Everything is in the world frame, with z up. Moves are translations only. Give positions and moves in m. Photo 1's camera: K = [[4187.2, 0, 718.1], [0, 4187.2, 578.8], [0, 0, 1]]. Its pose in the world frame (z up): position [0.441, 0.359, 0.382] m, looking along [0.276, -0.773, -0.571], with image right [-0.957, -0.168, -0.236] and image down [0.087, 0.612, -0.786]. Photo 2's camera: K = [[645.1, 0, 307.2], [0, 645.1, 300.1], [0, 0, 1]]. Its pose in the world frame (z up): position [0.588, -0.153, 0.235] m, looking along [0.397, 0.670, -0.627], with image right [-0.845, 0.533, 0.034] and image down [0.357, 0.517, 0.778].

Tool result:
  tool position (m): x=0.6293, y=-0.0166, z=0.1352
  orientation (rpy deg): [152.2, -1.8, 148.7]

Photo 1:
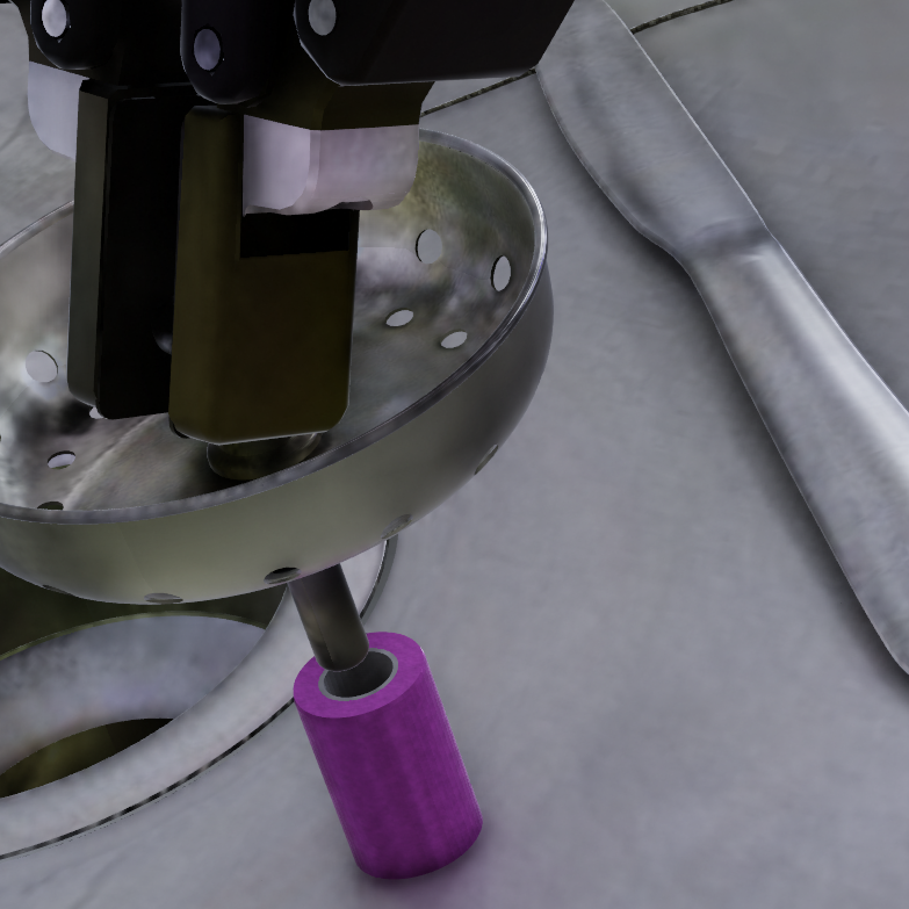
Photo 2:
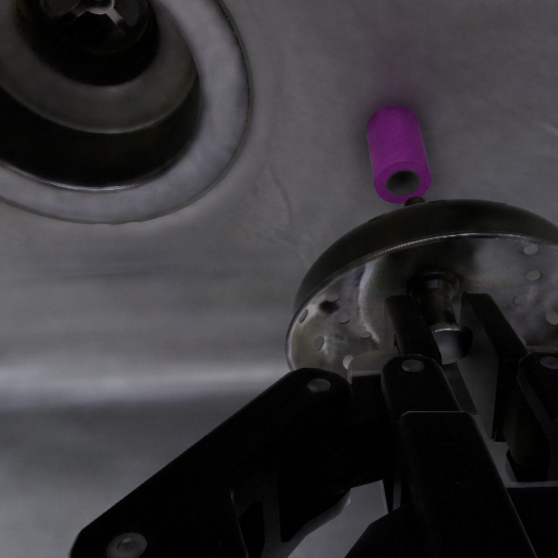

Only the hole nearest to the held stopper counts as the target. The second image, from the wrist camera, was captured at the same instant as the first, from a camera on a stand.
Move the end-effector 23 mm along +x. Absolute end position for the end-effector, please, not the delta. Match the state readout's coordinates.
x=0.6523, y=-0.0166, z=0.1352
